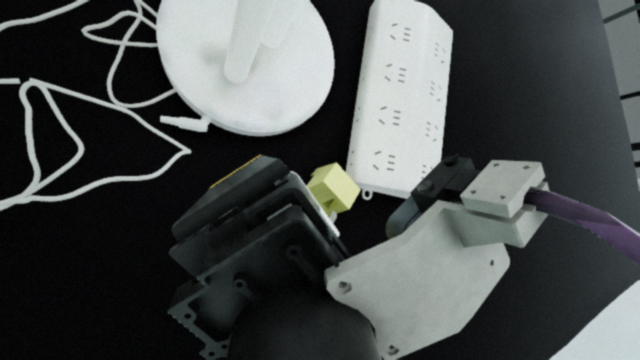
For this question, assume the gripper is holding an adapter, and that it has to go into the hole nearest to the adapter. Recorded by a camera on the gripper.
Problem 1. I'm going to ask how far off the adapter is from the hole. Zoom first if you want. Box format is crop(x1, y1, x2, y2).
crop(290, 150, 390, 250)
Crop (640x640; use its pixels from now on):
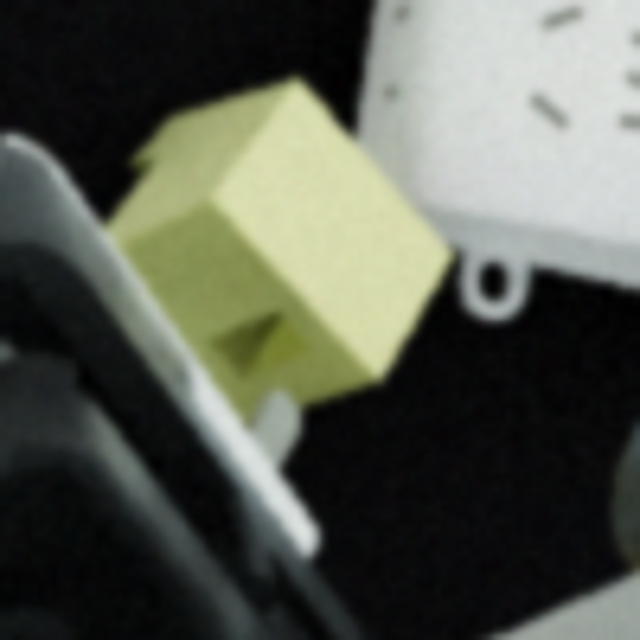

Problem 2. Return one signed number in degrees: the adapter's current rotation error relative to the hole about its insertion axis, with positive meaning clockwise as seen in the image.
12

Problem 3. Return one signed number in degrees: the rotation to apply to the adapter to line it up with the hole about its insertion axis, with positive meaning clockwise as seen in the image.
-12

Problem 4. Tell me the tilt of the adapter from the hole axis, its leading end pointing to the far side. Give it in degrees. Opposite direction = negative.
+4

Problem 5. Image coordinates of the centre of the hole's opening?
[260, 345]

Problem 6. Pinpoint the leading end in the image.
[249, 408]

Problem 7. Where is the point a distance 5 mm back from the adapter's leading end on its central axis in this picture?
[233, 436]

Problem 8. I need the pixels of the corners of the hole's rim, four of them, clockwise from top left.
[207, 340], [278, 310], [315, 350], [243, 378]

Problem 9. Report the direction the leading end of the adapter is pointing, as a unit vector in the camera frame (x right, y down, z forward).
[0.41, -0.61, 0.68]

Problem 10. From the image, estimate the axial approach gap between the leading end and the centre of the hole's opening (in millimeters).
9.3

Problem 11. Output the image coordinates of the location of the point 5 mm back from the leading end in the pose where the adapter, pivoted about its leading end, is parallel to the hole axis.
[231, 436]

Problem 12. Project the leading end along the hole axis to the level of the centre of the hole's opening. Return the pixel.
[280, 358]
